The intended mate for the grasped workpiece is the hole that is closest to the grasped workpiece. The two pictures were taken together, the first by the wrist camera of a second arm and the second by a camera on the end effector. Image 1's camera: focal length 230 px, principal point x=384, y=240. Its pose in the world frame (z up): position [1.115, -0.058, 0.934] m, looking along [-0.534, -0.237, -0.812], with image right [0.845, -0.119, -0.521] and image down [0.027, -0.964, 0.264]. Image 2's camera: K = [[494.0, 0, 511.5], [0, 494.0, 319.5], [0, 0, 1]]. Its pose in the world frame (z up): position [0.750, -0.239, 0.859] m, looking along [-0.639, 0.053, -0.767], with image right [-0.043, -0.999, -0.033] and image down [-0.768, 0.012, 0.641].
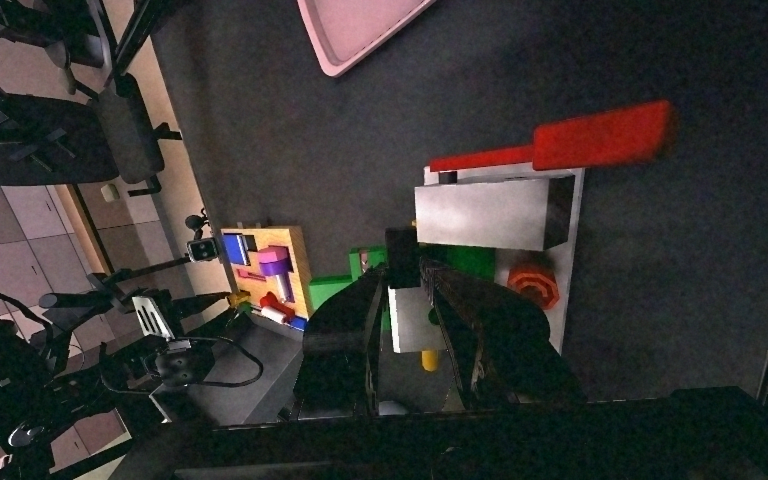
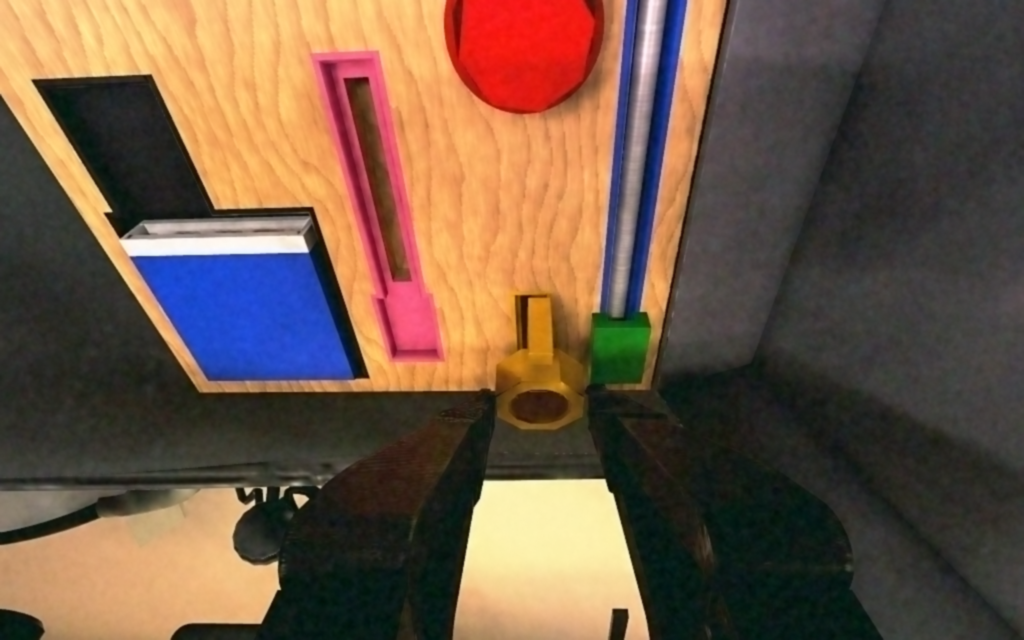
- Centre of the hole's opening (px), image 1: x=245, y=292
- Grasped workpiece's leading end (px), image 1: x=245, y=295
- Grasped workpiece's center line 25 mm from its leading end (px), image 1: x=230, y=300
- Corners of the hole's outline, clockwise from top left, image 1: x=239, y=289, x=249, y=292, x=250, y=296, x=240, y=293
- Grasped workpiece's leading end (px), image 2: x=538, y=335
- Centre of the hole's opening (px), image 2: x=531, y=340
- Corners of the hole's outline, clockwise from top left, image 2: x=516, y=296, x=545, y=295, x=545, y=378, x=520, y=378
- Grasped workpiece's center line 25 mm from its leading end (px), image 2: x=539, y=398
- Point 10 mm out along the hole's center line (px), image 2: x=531, y=360
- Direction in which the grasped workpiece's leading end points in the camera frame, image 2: [0.02, -0.74, 0.67]
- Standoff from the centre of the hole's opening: 4 mm
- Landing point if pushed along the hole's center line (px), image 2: x=537, y=327
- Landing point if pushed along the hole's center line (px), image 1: x=247, y=294

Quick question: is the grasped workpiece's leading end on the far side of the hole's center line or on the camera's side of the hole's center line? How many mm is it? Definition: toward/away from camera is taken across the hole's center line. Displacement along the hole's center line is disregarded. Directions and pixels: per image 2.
Camera's side, 6 mm

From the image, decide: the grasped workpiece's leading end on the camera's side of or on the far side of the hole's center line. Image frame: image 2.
Camera's side

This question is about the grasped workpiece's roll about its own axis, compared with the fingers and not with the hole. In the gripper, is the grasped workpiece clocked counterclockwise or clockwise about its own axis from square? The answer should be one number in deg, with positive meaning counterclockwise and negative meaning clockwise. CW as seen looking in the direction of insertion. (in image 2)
-1

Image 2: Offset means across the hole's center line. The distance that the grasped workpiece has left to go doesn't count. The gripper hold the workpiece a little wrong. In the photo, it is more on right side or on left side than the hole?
Right side

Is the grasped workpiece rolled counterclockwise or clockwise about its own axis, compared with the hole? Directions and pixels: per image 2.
Clockwise

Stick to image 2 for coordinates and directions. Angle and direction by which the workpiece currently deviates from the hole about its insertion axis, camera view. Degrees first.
2° clockwise

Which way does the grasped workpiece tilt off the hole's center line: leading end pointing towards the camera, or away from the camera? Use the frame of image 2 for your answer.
Towards

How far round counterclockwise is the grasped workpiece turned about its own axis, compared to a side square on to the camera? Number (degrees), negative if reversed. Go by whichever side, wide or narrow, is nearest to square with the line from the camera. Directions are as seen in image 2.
-2

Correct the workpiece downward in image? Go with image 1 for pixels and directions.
No

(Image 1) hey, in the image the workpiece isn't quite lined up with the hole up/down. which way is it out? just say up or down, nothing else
down
